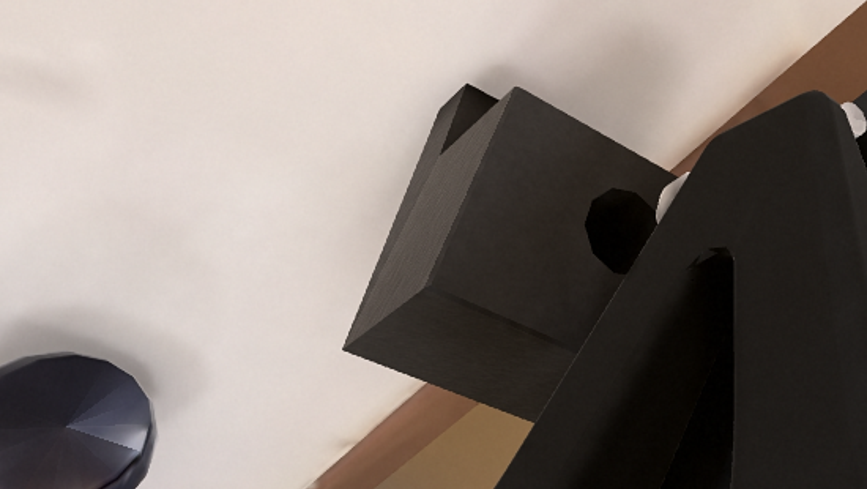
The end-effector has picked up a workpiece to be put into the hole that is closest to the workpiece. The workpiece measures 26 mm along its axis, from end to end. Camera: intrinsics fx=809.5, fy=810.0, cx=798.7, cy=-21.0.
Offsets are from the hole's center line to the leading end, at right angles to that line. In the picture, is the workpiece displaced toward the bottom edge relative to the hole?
Yes
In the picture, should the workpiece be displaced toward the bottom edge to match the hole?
No
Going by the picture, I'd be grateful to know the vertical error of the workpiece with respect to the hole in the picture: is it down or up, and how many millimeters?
Down, 1.6 mm
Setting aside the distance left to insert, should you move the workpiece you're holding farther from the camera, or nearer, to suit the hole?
Farther
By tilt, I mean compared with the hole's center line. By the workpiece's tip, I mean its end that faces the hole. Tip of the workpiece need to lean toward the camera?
Yes
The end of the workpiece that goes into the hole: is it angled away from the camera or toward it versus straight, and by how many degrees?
Away from the camera, 2°
